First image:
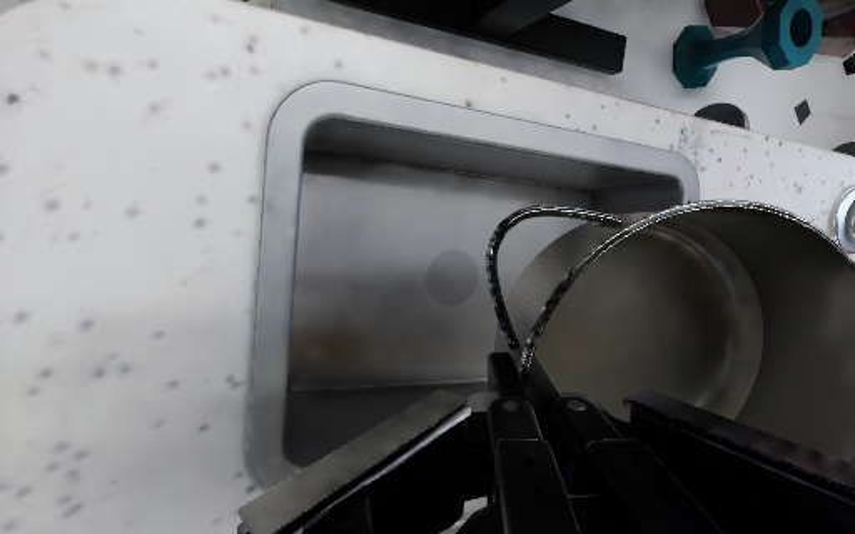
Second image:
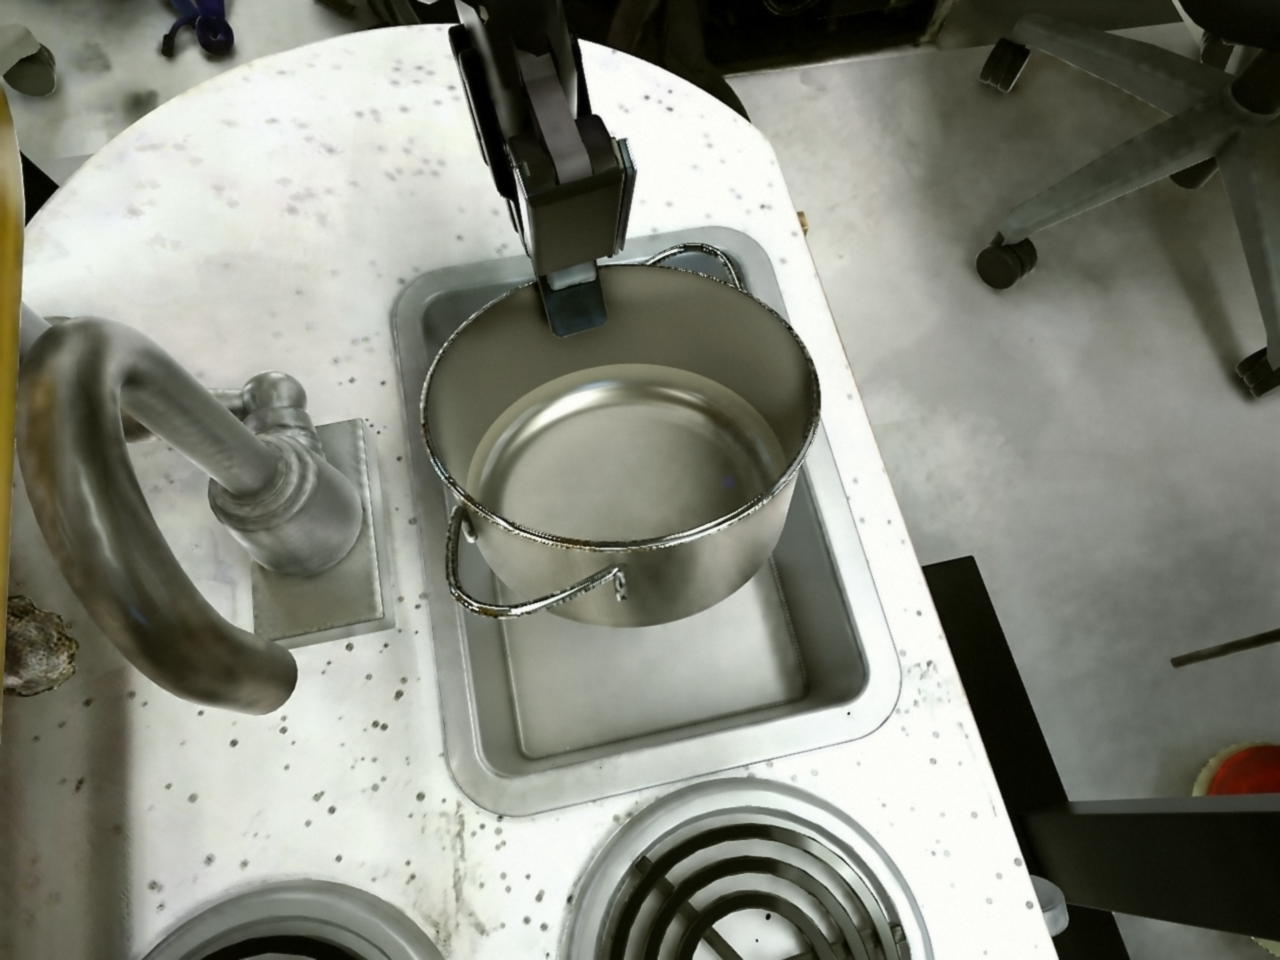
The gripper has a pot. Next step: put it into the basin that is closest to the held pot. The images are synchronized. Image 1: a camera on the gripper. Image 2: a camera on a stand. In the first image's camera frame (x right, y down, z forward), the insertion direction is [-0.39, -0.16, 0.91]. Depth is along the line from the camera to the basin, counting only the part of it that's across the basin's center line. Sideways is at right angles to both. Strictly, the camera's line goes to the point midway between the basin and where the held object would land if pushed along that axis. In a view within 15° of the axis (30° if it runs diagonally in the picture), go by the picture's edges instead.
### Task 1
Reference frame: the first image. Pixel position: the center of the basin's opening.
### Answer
(513, 307)
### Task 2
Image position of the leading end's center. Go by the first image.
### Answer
(615, 341)
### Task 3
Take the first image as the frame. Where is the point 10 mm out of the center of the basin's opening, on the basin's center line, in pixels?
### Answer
(524, 311)
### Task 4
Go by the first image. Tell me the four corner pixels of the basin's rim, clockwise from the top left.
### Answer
(305, 111), (687, 179), (644, 430), (279, 477)
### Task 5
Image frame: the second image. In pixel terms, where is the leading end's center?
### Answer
(628, 501)
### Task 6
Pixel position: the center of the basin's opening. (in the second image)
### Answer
(625, 480)
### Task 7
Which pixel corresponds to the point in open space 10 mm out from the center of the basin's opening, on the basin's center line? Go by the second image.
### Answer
(625, 472)
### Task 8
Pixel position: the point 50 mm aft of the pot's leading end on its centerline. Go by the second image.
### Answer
(621, 410)
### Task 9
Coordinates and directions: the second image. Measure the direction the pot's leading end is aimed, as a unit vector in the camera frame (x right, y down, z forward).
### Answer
[0.04, 0.63, 0.78]
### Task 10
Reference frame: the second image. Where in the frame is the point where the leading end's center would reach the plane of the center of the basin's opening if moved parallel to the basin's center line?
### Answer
(626, 538)
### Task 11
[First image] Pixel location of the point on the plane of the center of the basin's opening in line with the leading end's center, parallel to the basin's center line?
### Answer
(552, 316)
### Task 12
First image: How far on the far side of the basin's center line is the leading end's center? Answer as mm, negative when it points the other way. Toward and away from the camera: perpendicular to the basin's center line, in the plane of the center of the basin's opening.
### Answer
+26.5
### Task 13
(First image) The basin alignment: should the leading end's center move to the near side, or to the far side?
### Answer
near side
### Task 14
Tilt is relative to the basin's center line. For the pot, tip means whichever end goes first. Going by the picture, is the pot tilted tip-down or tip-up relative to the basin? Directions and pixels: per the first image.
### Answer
tip-up
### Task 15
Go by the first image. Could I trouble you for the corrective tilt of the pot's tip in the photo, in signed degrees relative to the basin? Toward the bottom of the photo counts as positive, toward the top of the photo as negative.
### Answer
+6°
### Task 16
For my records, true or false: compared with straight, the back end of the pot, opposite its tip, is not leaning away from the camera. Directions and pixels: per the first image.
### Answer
True
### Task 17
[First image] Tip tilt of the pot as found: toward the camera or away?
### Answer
As found, the tip is tilted 17° away from the camera.
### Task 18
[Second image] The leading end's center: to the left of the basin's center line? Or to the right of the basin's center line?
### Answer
right
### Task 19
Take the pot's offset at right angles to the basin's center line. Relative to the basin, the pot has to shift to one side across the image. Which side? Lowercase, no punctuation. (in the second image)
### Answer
left
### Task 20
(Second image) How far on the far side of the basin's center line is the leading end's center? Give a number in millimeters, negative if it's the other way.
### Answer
-26.7
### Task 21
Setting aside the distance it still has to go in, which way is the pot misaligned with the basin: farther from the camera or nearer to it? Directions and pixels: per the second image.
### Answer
Nearer
